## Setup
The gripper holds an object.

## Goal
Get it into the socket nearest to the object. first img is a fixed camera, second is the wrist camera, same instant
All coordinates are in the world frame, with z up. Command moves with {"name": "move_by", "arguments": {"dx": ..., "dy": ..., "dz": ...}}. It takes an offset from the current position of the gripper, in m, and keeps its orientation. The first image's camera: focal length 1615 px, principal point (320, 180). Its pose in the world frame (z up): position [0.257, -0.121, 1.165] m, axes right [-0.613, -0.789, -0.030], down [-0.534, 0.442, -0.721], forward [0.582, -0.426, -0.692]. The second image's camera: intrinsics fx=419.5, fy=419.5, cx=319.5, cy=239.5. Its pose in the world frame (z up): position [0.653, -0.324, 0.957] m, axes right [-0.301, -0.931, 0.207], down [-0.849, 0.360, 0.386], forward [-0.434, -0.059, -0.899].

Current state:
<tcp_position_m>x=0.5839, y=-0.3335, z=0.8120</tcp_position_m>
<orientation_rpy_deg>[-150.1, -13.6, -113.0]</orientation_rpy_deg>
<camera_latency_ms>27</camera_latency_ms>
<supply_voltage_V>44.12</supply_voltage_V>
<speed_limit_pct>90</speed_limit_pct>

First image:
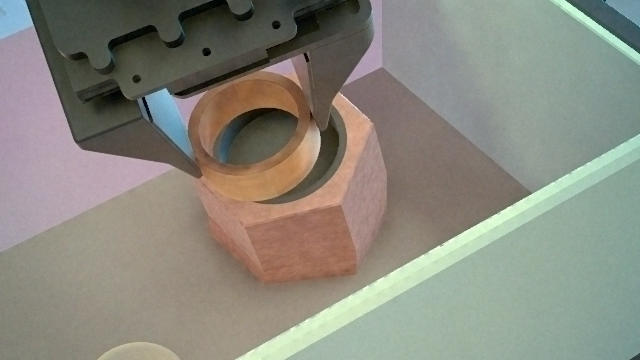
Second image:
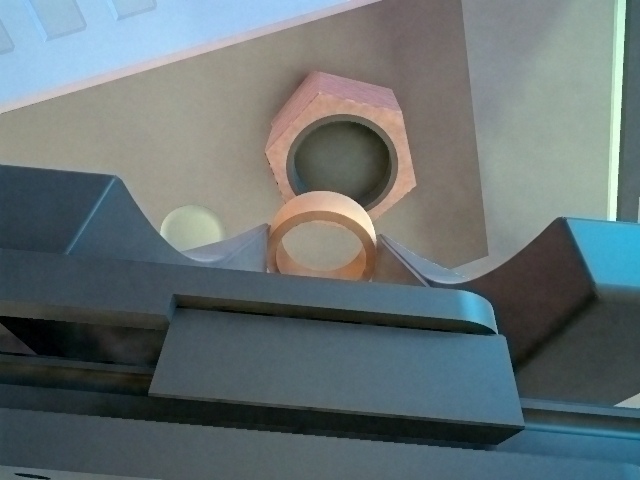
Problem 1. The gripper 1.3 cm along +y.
{"name": "move_by", "arguments": {"dx": 0.0000, "dy": 0.0130, "dz": 0.0000}}

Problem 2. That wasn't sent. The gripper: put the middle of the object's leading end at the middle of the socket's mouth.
{"name": "move_by", "arguments": {"dx": 0.0164, "dy": -0.0189, "dz": -0.0209}}
